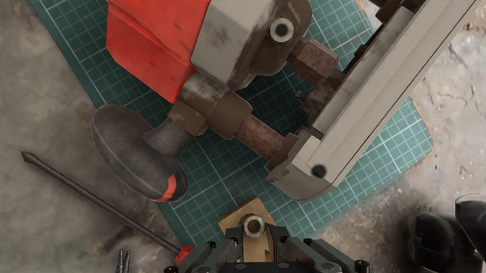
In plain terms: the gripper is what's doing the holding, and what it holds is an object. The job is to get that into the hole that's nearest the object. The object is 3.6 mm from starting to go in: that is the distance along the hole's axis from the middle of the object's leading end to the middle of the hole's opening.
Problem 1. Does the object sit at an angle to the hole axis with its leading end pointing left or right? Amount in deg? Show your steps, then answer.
Leading end at (253, 226)
10 mm back along its center line: (254, 226)
If it were straight, that would be at (253, 226)
The difference has a component of 1.0 px right
At about 1.26 px/mm, that's 1.0 / 1.26 = 0.8 mm
Its back end leans asin(0.8 / 10) = 5° that way, so its leading end points left
So: Left, 5°

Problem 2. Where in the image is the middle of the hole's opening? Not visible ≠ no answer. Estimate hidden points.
(250, 225)

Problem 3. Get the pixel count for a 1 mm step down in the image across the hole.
1.2

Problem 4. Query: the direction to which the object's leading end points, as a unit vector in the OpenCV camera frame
[-0.01, 0.31, 0.95]

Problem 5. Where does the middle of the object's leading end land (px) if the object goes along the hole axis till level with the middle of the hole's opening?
(253, 226)

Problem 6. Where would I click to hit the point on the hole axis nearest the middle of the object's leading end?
(249, 225)
